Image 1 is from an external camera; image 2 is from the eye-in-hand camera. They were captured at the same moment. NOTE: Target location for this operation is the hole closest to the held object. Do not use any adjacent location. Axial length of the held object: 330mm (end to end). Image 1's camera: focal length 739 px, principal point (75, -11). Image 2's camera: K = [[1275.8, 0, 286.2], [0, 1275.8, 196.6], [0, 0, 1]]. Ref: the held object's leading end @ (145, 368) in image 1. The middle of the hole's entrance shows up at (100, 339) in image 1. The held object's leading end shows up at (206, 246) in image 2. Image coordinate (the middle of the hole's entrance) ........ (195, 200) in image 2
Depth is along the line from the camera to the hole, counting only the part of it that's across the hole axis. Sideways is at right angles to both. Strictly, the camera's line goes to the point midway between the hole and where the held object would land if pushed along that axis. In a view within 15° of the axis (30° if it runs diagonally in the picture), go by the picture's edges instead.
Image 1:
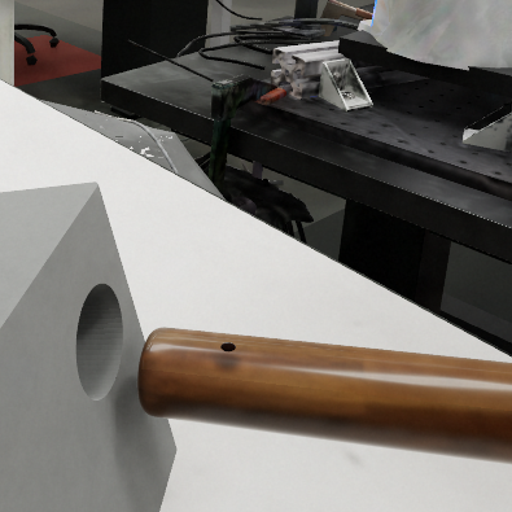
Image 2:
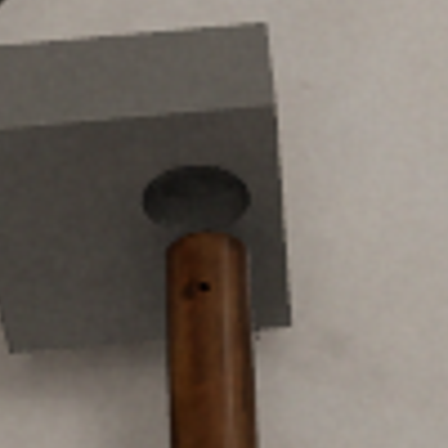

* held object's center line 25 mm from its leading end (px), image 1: (290, 386)
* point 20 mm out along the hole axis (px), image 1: (209, 337)
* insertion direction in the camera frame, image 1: [-0.90, 0.20, 0.40]
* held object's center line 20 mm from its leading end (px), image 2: (209, 327)
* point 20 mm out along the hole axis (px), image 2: (198, 268)
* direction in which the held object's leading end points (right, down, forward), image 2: [-0.07, -0.73, 0.68]
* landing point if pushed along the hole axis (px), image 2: (205, 225)
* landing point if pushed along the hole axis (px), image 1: (113, 368)
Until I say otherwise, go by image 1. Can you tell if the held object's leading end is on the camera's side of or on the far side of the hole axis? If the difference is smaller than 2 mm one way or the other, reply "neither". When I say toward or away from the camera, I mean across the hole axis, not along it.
far side
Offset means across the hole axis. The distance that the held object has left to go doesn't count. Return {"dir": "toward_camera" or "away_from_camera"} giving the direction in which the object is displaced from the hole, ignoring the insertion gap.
{"dir": "away_from_camera"}
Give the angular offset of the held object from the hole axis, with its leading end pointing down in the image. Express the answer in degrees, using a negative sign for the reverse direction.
-6
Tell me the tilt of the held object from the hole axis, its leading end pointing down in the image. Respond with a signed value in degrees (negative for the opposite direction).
-6
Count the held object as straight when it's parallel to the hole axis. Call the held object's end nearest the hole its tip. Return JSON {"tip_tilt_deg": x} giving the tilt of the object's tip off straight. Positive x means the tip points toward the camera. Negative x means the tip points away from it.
{"tip_tilt_deg": 4}
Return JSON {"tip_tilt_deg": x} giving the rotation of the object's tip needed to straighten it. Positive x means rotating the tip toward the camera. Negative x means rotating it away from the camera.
{"tip_tilt_deg": -4}
